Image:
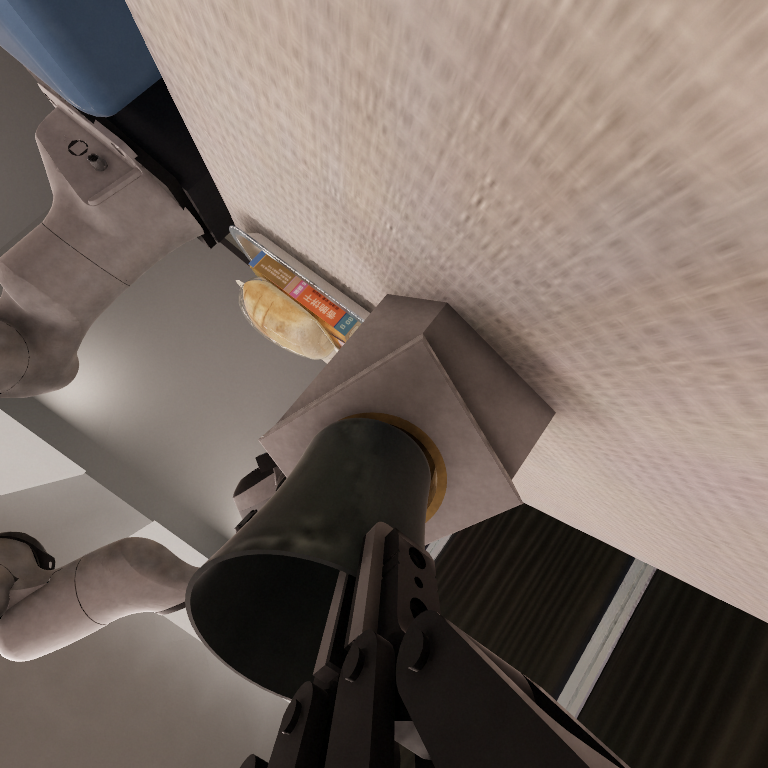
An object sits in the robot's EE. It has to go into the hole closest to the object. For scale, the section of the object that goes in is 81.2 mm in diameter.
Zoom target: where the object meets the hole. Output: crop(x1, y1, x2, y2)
crop(150, 270, 550, 670)
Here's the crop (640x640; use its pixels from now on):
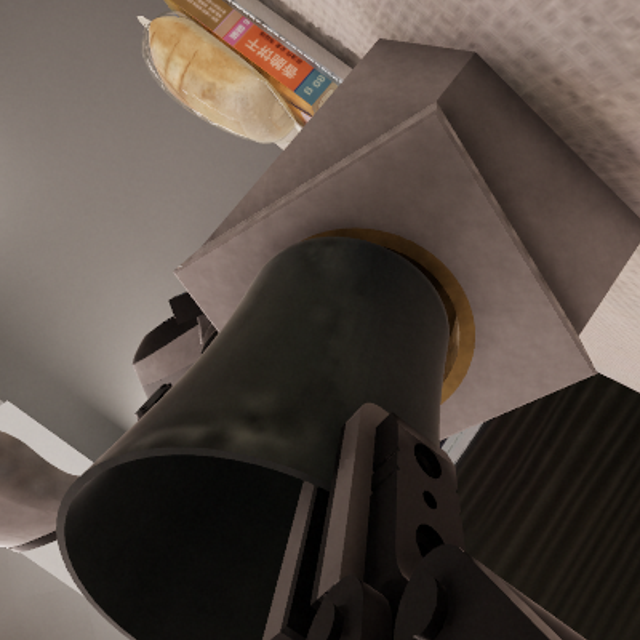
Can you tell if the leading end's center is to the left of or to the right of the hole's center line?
left
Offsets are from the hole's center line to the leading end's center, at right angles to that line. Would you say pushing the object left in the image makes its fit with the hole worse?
Yes
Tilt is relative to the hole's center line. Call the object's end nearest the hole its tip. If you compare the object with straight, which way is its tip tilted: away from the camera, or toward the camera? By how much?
Toward the camera, 8 degrees
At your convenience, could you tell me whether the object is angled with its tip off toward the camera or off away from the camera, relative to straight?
Toward
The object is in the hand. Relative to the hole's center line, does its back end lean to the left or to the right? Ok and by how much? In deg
left, 1°
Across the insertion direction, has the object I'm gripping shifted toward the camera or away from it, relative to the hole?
It has shifted toward the camera.
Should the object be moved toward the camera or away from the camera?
away from the camera
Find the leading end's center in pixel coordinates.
[346, 323]
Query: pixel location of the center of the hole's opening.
[360, 333]
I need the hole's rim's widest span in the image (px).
195 px
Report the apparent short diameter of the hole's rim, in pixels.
169 px
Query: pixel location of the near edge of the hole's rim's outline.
[385, 247]
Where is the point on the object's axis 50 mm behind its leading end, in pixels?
[312, 428]
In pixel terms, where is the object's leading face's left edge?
[251, 294]
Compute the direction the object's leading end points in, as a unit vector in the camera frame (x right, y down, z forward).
[0.16, -0.38, 0.91]
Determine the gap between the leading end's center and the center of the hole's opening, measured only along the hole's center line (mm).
8 mm
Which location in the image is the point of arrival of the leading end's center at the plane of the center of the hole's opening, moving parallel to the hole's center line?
[350, 312]
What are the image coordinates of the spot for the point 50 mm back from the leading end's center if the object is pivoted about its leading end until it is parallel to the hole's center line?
[318, 413]
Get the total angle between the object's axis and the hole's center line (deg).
8°
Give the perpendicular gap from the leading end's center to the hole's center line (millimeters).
11 mm
